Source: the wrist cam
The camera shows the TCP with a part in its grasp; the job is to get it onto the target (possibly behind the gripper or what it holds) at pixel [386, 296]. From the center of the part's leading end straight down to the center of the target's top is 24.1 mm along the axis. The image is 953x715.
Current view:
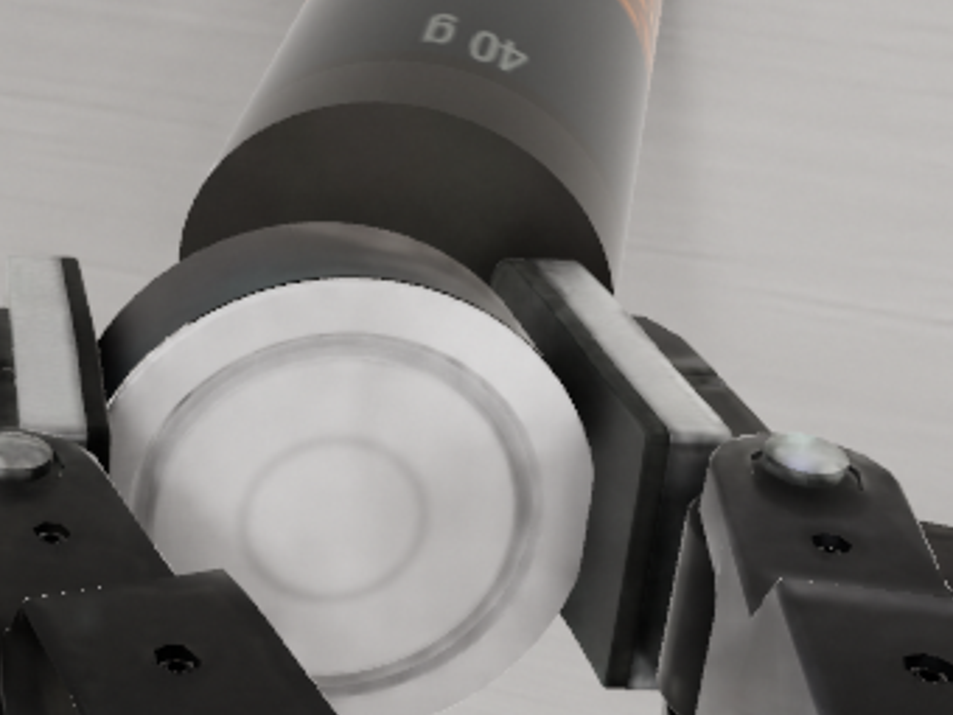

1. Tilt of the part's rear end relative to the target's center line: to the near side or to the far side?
near side
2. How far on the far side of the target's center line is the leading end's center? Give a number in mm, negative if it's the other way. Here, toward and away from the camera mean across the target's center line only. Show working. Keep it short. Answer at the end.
Leading end at (304, 446), target at (386, 296)
Gap along the axis ≈ 24.1 mm
Pushed straight on, it lands at (358, 300)
Its miss has a component of 13.0 px to the far side
Scale that way ≈ 8.88 px/mm
Offset = 13.0 / 8.88 = 1.5 mm
Answer: 1.5
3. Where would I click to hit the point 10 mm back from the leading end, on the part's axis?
(326, 504)
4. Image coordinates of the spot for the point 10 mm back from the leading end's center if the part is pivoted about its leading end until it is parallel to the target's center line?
(277, 518)
